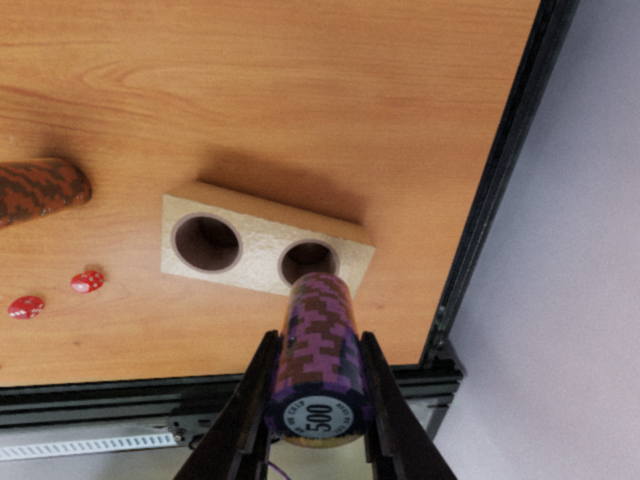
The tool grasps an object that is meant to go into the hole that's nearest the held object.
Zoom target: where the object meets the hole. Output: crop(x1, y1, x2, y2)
crop(130, 210, 400, 480)
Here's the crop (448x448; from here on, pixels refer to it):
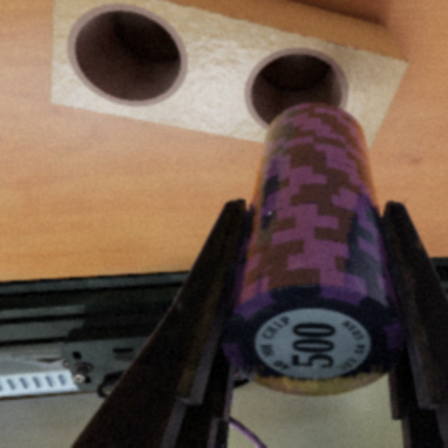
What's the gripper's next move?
Tilt the object's back end 5 degrees to the right and 2 degrees further from the camera, pivoting on its leading end. Move the object 5.3 mm to the left and 1.5 mm nearer to the camera. Then guide it straight in.
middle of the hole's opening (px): [297, 95]
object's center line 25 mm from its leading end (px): [314, 194]
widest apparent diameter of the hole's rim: 91 px
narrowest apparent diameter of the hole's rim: 78 px
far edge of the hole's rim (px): [301, 132]
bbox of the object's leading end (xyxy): [264, 102, 365, 185]
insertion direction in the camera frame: [-0.09, -0.41, 0.91]
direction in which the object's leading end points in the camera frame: [0.01, -0.39, 0.92]
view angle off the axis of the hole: 32 degrees
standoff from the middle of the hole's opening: 36.9 mm
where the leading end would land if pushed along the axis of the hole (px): [308, 96]
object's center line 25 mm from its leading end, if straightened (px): [321, 196]
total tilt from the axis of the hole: 6 degrees
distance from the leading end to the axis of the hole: 5.5 mm
